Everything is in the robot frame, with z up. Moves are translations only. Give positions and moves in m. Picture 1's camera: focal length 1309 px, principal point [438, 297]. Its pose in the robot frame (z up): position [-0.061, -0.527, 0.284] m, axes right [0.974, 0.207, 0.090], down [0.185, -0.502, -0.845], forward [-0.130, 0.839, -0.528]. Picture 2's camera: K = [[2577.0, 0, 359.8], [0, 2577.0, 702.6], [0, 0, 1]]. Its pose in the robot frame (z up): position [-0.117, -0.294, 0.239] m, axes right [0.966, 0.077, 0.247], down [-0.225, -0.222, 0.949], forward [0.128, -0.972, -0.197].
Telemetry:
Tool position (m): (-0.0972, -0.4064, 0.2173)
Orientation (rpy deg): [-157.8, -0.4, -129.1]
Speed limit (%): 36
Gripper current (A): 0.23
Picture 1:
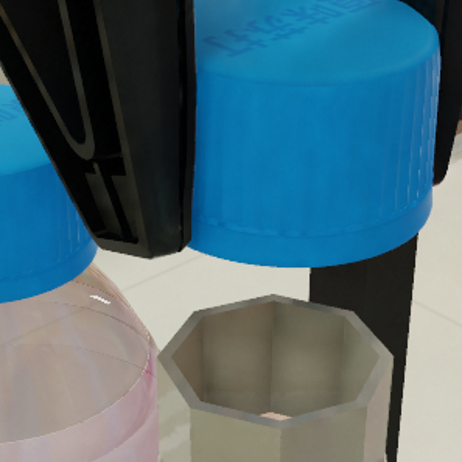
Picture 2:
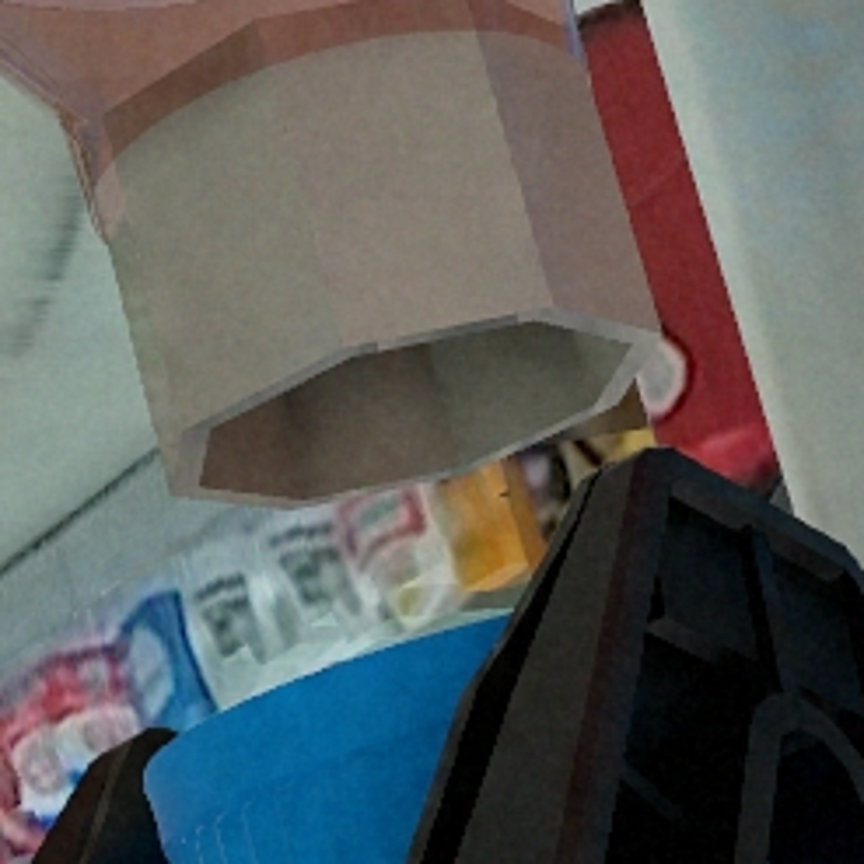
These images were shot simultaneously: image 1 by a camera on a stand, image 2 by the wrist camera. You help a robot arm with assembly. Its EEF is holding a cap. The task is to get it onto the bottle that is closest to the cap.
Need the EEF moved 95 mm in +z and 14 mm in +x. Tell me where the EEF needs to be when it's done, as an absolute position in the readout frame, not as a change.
(-0.0832, -0.4064, 0.3123)

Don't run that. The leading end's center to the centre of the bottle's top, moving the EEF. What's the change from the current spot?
(0.0016, -0.0076, -0.0160)
